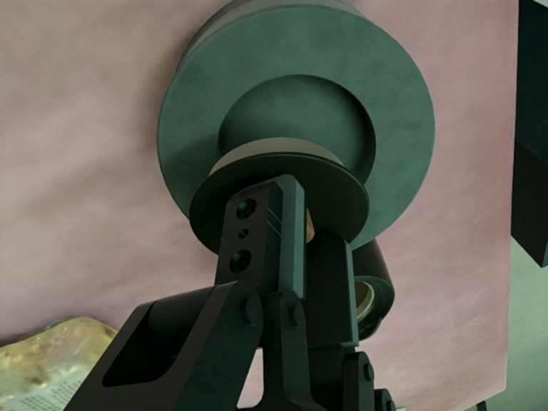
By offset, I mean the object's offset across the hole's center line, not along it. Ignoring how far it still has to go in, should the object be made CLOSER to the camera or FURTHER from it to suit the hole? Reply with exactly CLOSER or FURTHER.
CLOSER
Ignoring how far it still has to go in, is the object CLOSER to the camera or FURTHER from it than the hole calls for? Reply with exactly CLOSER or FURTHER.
FURTHER
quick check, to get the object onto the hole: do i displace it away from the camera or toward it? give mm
toward the camera, 4.6 mm
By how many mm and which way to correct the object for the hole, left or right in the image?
8.1 mm right
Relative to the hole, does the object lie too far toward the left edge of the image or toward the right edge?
It lies too far toward the left edge.
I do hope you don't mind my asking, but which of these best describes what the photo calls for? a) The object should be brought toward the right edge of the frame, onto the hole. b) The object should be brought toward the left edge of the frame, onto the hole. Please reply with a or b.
a
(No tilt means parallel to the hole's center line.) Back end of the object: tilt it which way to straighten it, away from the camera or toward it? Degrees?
Toward the camera, 19°
